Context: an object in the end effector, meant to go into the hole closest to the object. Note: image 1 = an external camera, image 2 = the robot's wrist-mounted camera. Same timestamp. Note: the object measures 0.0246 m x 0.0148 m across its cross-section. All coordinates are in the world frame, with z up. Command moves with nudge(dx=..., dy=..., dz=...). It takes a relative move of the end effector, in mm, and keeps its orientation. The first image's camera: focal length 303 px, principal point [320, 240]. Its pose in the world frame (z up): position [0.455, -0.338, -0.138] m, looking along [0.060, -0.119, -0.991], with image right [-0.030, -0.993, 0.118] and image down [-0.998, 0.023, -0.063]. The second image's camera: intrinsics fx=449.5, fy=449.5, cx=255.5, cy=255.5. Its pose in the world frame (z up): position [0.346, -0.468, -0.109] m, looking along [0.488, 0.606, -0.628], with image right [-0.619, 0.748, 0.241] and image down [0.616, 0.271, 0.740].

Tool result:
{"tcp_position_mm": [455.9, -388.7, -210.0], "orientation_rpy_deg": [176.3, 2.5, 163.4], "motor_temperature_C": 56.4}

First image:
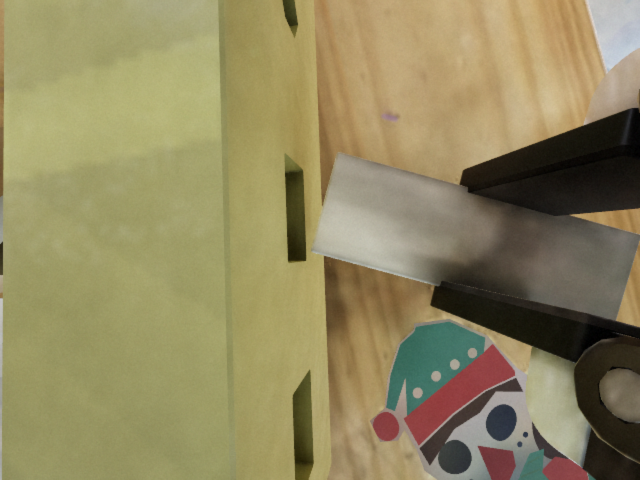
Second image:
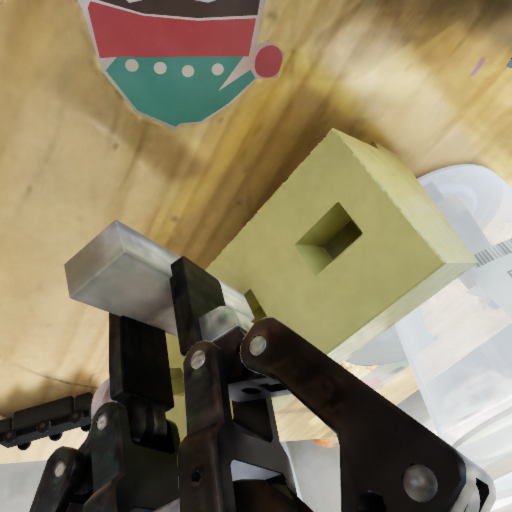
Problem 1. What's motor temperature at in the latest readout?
56.4 C
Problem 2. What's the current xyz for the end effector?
[455.9, -388.7, -210.0]
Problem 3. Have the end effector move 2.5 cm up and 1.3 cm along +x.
nudge(dx=13.0, dy=0.0, dz=25.0)
